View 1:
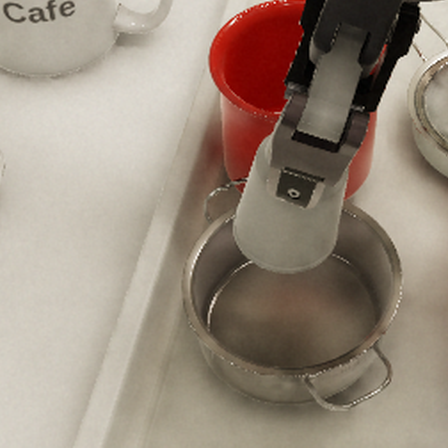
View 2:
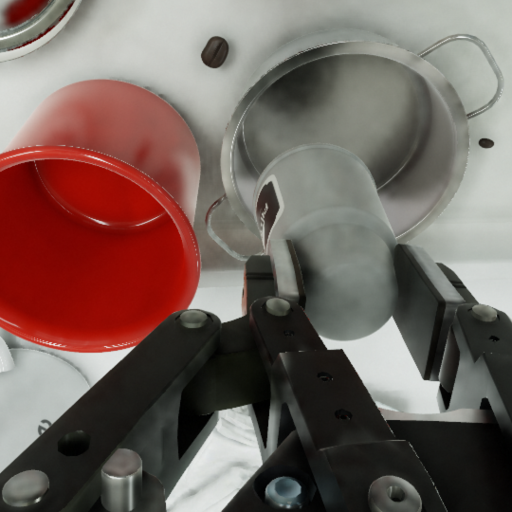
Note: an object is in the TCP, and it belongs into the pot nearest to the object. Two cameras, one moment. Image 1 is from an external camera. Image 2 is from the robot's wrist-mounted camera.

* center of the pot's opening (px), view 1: (294, 276)
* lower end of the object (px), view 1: (285, 228)
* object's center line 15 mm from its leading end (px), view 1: (290, 209)
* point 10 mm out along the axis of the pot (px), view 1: (294, 263)
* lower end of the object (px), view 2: (314, 201)
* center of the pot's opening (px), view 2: (343, 164)
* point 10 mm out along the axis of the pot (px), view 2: (347, 177)
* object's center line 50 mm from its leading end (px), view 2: (336, 266)
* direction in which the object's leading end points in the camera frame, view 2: [-0.03, -0.42, 0.91]
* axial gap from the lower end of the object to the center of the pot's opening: 17 mm
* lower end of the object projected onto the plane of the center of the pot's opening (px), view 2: (309, 179)
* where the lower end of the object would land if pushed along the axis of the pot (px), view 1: (285, 250)

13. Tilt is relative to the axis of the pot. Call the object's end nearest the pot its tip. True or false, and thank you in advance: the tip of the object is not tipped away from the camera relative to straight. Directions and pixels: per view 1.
False

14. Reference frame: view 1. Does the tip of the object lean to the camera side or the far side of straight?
It leans to the far side, by 3°.

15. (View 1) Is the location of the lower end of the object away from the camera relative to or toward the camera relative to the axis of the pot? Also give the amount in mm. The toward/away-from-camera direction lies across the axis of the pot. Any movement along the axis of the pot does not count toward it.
away, 14 mm

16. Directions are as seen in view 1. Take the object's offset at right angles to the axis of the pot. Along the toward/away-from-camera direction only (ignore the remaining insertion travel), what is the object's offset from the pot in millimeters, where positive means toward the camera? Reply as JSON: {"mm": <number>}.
{"mm": -14}

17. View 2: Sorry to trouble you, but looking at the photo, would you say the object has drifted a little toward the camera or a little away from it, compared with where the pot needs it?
away
